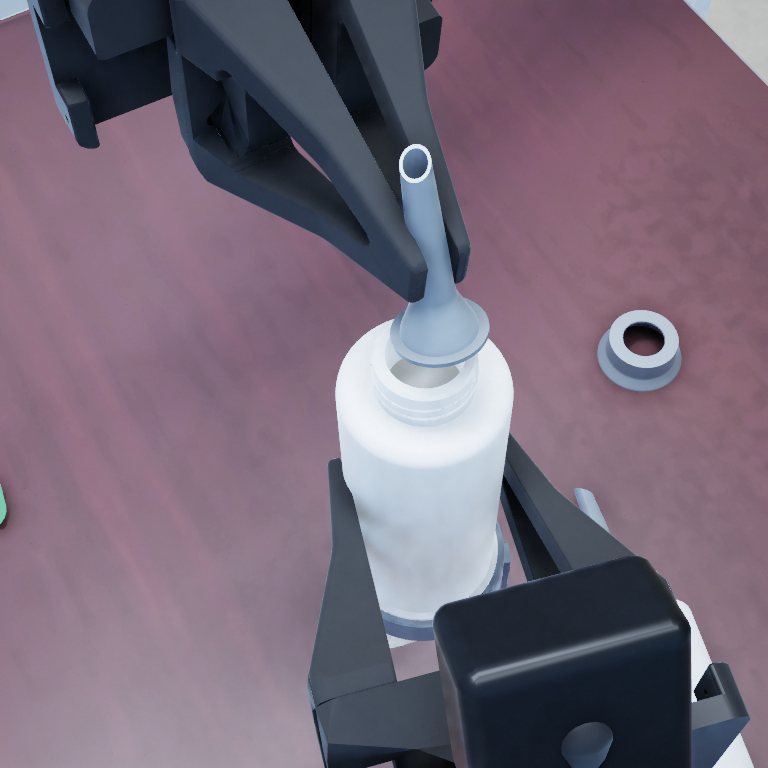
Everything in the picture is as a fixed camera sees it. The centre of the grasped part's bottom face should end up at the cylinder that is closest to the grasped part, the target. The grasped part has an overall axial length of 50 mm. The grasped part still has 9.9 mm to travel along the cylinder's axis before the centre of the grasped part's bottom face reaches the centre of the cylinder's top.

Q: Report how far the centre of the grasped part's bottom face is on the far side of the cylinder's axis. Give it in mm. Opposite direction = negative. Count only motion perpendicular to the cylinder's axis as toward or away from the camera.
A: -0.6

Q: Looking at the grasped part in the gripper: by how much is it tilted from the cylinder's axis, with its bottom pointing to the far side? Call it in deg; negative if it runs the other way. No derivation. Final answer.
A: -13

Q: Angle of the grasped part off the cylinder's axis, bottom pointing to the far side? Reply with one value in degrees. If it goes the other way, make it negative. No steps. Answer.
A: -13

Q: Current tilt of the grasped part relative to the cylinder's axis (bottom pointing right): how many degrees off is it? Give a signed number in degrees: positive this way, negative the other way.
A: +7

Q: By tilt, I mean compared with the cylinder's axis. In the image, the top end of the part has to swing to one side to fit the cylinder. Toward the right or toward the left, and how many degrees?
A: Toward the right, 7°

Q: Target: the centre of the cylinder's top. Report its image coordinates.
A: (425, 353)

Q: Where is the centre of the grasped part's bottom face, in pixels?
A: (439, 332)

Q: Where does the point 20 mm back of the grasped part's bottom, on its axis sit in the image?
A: (430, 265)

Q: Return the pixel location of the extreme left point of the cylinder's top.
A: (371, 352)

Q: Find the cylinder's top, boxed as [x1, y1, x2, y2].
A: [371, 309, 478, 399]

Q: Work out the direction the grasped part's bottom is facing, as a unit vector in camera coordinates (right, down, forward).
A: [0.14, 0.69, 0.71]

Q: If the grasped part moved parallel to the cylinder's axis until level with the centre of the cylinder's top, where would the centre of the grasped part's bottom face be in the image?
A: (439, 355)

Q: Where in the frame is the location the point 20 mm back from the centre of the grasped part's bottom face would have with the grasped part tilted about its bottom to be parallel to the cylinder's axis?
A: (440, 280)

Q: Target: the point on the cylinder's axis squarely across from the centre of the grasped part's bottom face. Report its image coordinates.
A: (425, 329)

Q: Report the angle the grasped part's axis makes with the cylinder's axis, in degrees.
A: 14
